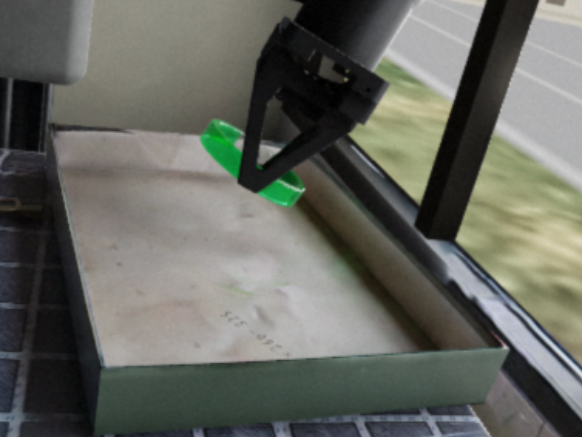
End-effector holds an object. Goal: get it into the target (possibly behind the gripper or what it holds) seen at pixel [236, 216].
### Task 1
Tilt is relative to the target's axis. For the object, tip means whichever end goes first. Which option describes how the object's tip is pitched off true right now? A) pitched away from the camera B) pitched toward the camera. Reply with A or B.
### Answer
B
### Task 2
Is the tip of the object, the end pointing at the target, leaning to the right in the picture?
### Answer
No
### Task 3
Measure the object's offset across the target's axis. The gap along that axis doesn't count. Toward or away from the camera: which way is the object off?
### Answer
Away from the camera
